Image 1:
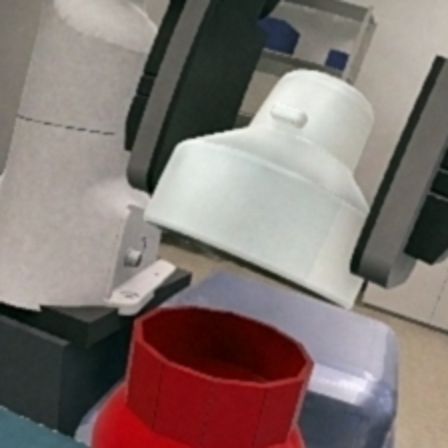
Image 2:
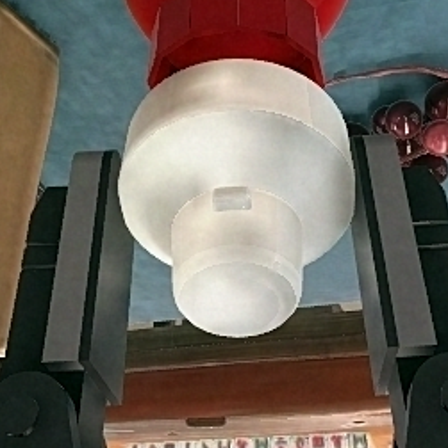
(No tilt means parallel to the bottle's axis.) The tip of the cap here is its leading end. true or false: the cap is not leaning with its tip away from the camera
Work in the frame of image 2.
false

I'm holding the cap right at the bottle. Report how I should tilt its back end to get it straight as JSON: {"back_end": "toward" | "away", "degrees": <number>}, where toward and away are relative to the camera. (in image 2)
{"back_end": "away", "degrees": 18}
